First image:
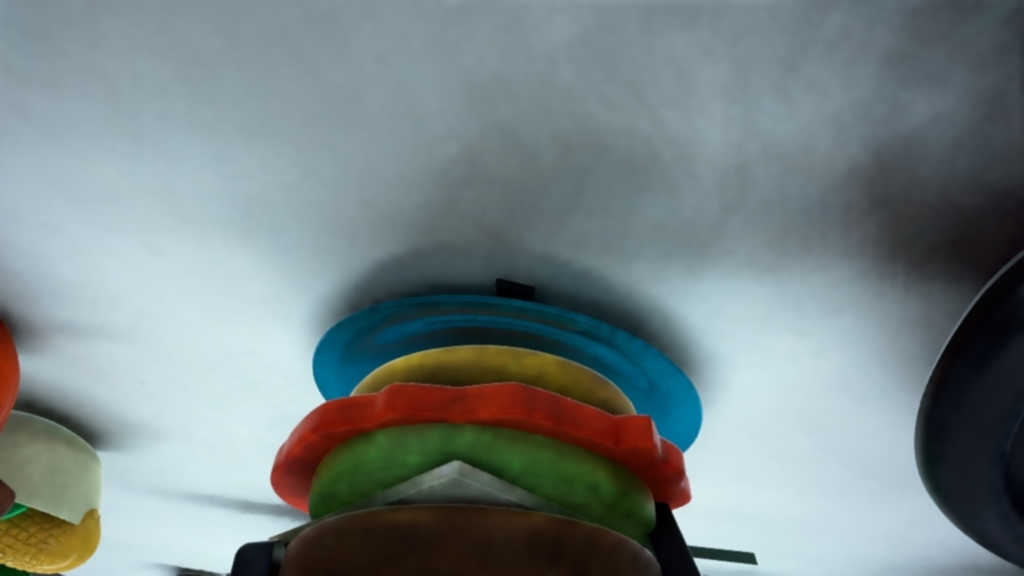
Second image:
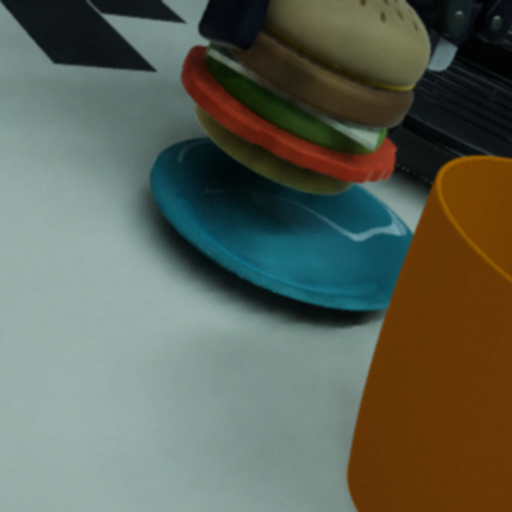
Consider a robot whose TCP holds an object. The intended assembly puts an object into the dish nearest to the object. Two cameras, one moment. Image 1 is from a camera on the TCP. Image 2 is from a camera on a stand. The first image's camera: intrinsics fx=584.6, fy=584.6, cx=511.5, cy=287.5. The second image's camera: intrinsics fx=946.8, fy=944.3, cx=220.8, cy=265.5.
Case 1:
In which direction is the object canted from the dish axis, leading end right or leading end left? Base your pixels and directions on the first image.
left
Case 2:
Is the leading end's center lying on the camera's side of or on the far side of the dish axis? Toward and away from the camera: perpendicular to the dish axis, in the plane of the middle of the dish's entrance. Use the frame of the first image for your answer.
camera's side
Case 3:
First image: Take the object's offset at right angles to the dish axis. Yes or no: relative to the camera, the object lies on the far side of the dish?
No
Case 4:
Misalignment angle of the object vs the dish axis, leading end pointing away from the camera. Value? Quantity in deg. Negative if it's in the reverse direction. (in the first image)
0.9
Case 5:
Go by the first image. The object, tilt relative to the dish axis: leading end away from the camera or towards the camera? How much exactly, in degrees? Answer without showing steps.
away, 0.9°
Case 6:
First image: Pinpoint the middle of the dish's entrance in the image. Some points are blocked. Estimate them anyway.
[502, 414]
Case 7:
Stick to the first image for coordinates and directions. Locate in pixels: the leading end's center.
[491, 413]
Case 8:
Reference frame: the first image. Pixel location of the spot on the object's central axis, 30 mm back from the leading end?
[483, 563]
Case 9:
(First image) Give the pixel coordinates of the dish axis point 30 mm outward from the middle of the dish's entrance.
[481, 535]
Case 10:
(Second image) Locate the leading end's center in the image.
[270, 149]
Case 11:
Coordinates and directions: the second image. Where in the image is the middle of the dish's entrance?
[292, 213]
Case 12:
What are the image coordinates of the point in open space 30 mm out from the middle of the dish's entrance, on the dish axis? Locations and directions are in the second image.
[326, 136]
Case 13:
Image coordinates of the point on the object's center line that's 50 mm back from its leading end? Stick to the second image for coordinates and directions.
[339, 17]
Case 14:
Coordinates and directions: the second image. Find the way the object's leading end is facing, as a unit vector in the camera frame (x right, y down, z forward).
[-0.42, 0.79, 0.44]
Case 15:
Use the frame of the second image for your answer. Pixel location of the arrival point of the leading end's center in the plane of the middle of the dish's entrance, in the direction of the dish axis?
[258, 176]
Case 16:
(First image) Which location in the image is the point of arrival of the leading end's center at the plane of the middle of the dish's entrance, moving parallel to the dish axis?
[499, 369]
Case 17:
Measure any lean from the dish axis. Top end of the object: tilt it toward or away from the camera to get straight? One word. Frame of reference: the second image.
toward
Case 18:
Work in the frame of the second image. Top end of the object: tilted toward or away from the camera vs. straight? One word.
away
